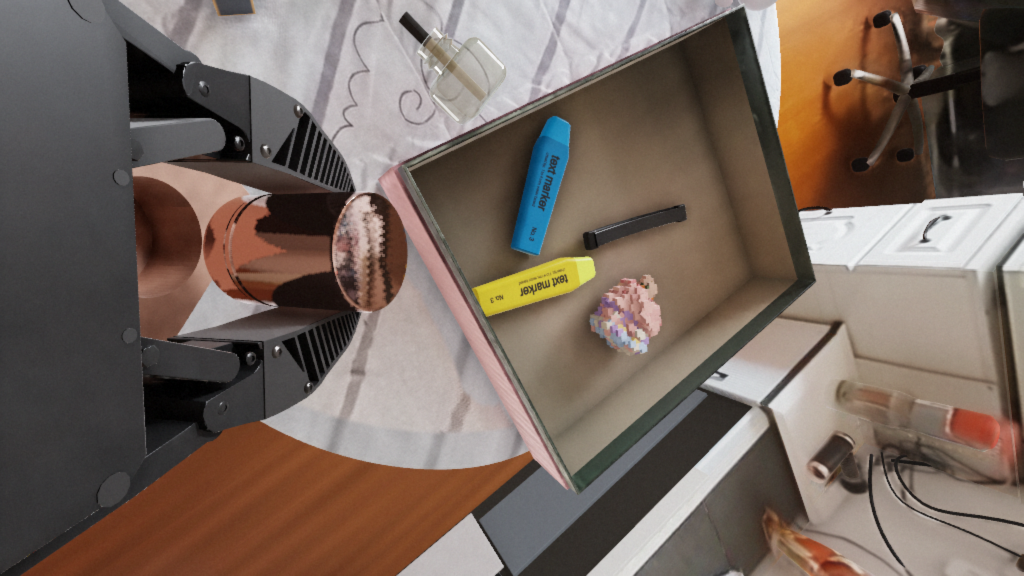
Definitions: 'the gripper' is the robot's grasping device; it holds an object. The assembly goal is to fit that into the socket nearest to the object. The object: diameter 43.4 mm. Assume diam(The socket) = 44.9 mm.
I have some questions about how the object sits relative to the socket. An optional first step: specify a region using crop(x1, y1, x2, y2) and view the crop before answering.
crop(10, 0, 560, 550)
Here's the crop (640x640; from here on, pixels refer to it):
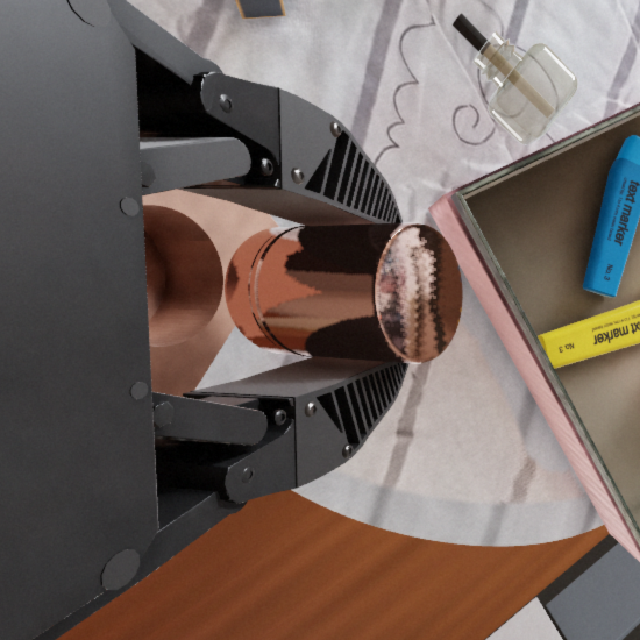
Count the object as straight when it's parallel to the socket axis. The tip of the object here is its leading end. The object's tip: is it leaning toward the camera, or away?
away
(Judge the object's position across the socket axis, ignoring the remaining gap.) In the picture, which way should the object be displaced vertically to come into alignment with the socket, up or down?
Up
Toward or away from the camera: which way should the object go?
Toward the camera
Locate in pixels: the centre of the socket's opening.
(163, 277)
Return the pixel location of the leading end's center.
(285, 291)
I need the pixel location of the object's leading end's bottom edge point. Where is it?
(286, 353)
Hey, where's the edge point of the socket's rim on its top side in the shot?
(162, 206)
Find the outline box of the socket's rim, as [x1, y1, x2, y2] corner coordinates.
[84, 205, 223, 346]
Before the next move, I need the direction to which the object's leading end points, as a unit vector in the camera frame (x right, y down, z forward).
[-0.95, -0.04, 0.32]
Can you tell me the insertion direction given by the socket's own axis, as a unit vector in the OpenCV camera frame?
[-0.99, -0.05, 0.13]
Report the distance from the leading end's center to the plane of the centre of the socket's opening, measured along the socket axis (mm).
32.0 mm
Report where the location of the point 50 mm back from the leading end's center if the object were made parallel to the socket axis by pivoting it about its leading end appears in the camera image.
(423, 297)
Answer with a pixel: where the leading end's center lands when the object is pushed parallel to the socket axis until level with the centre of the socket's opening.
(202, 287)
